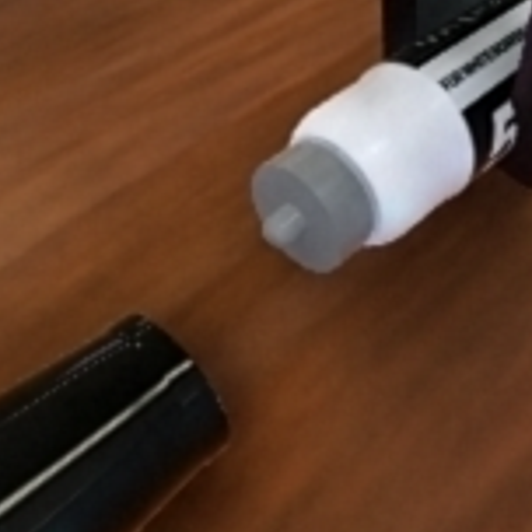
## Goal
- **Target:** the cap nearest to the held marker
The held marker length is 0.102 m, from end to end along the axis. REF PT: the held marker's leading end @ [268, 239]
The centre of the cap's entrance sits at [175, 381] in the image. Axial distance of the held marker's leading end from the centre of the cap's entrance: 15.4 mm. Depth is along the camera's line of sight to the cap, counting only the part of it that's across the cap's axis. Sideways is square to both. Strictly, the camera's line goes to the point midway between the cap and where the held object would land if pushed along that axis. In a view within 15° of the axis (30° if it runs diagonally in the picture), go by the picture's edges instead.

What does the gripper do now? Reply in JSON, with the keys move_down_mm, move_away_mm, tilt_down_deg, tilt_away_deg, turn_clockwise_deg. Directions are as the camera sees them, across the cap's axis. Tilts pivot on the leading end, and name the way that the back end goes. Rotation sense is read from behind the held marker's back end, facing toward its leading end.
{"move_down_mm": 5.6, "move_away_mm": 3.5, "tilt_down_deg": 2, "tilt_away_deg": 3, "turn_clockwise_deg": 0}
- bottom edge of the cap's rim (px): [221, 441]
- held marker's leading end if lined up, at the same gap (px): [287, 294]
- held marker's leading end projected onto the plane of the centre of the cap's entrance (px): [148, 324]
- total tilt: 4°
